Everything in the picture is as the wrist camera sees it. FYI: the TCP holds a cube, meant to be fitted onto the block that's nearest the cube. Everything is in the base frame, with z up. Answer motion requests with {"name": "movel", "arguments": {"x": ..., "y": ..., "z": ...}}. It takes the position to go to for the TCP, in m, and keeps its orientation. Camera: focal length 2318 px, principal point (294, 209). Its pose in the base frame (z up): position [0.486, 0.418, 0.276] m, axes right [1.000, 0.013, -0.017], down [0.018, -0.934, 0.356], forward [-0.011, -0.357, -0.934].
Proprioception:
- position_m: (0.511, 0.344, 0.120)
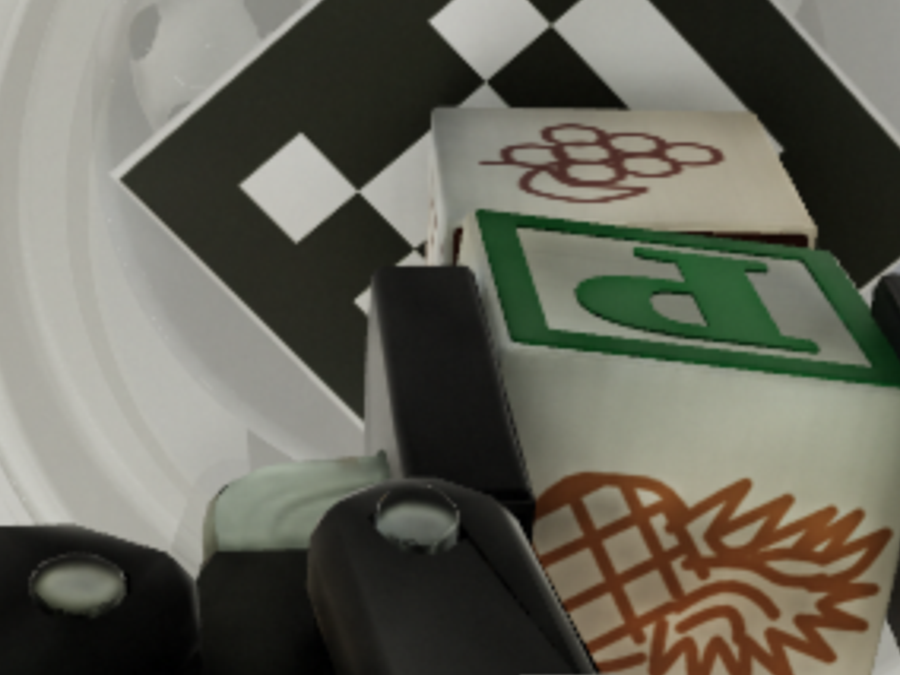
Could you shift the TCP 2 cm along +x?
{"name": "movel", "arguments": {"x": 0.531, "y": 0.344, "z": 0.120}}
